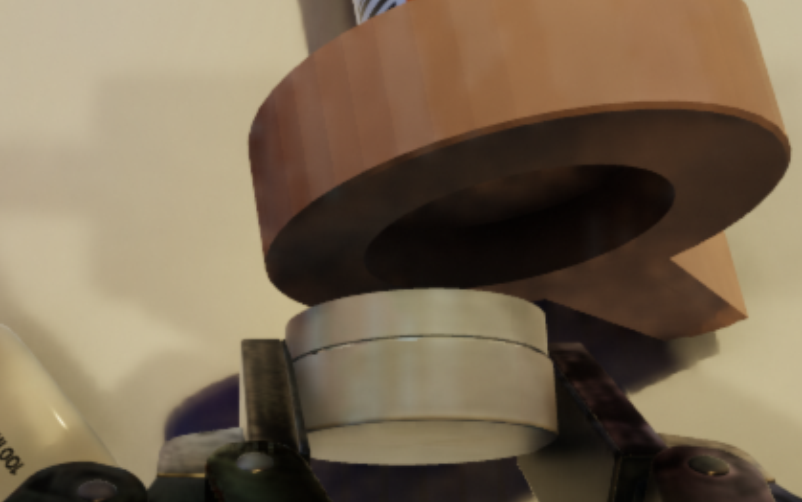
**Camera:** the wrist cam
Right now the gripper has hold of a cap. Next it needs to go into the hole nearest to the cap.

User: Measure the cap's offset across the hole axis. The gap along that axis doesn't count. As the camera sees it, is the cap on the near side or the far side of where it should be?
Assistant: the far side
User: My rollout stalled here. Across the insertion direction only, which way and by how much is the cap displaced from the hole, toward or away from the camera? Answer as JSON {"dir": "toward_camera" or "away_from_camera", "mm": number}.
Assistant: {"dir": "away_from_camera", "mm": 5.7}
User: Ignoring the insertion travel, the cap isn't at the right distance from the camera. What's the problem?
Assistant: It's too far from the camera.
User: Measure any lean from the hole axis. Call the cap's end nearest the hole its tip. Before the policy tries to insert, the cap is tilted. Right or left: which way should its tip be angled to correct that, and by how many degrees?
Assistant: Left, 8 degrees
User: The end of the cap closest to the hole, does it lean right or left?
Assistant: It leans right.
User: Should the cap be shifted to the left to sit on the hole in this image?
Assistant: No
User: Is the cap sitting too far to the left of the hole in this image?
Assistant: Yes
